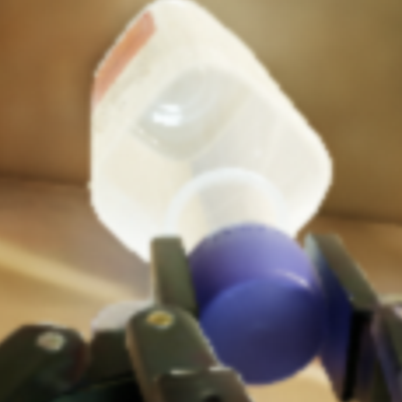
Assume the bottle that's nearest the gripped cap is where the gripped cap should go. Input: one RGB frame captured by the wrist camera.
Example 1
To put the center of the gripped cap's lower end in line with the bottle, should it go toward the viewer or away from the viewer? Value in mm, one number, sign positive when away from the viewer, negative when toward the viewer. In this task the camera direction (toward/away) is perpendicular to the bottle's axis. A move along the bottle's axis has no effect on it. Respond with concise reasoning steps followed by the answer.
Leading end at (243, 278), bottle at (238, 261)
Gap along the axis ≈ 12.9 mm
Pushed straight on, it lands at (234, 251)
Its miss has a component of 10.9 px toward the viewer
Scale that way ≈ 3.61 px/mm
Offset = 10.9 / 3.61 = 3.0 mm
=> 3.0
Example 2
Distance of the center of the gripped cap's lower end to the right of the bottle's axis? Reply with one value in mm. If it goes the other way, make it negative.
-0.1
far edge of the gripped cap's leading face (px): (261, 328)
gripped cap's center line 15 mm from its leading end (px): (254, 314)
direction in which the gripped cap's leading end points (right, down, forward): [-0.03, -0.45, 0.89]
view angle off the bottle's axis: 30 degrees
